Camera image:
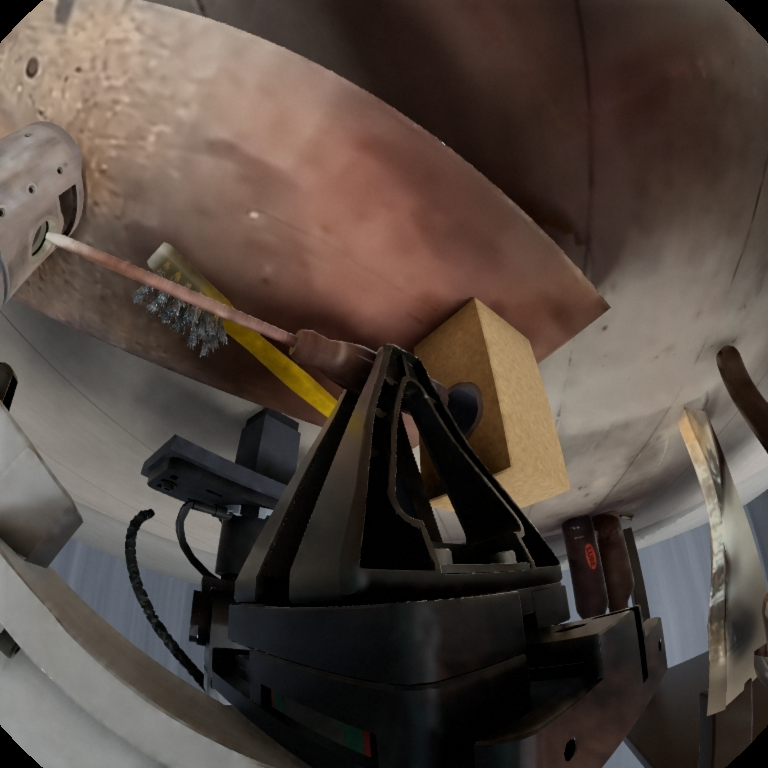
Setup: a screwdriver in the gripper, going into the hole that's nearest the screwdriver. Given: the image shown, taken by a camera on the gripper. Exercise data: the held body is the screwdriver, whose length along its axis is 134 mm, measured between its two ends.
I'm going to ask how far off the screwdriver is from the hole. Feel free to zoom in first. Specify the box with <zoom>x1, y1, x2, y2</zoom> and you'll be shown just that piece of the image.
<zoom>310, 300, 520, 510</zoom>
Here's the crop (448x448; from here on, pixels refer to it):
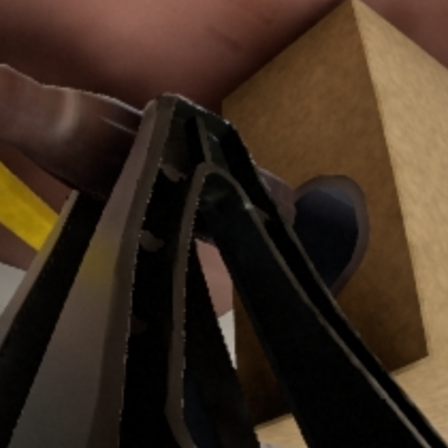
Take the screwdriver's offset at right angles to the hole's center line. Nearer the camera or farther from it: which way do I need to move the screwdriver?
Nearer the camera.
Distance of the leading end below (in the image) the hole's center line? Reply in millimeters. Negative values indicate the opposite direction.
-0.3
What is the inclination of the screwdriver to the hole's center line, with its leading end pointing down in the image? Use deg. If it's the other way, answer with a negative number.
-1
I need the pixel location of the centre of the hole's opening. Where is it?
(311, 243)
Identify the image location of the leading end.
(273, 223)
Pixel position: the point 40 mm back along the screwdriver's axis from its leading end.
(65, 132)
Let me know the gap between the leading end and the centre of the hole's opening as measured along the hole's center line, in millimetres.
3.9 mm
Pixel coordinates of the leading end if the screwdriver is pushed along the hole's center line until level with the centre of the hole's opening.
(290, 230)
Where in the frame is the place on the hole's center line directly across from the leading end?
(294, 235)
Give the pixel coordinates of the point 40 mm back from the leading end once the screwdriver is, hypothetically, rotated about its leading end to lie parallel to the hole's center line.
(66, 125)
